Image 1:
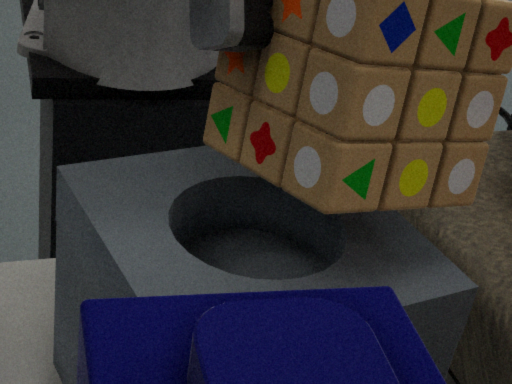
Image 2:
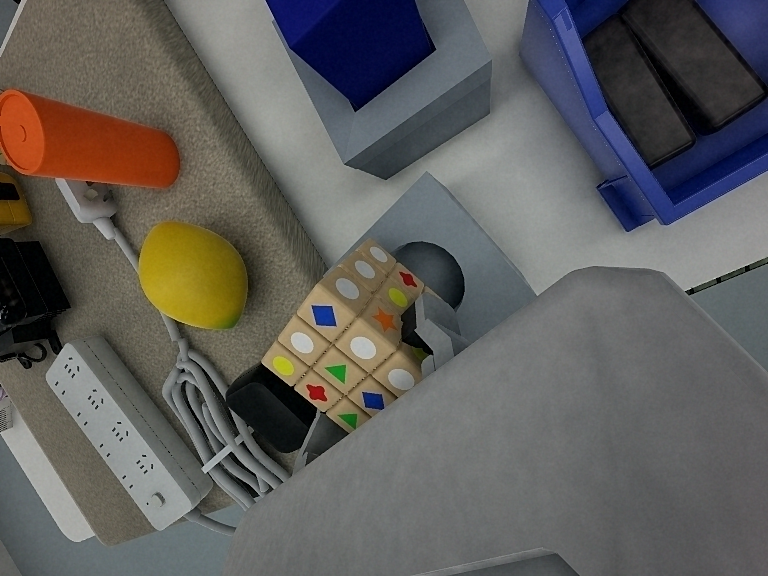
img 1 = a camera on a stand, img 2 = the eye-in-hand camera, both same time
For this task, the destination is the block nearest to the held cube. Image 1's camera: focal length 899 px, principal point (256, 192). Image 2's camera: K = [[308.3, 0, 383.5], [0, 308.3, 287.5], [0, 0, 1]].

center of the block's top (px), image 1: (258, 223)
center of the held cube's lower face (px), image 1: (335, 175)
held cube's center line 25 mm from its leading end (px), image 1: (354, 90)
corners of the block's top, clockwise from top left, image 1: (56, 165), (312, 131), (479, 287), (176, 364)
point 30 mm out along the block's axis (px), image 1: (273, 133)
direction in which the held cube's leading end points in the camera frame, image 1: [-0.19, 0.93, 0.30]
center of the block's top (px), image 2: (419, 286)
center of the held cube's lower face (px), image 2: (381, 304)
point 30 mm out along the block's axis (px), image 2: (406, 297)
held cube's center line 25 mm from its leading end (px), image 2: (365, 329)
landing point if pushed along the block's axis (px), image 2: (390, 297)
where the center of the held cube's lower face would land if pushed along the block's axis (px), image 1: (324, 224)
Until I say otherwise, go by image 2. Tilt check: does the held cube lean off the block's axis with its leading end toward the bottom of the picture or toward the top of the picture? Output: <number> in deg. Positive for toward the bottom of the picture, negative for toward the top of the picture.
-14
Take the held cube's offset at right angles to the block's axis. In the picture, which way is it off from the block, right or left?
left
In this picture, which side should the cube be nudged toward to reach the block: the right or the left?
It should be nudged toward the right.
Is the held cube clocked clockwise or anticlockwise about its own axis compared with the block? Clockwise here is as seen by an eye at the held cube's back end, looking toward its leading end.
anticlockwise
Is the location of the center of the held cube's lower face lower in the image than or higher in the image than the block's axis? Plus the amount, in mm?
lower, 8.7 mm
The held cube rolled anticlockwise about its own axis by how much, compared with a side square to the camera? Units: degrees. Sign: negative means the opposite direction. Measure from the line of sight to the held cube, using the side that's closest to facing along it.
-9
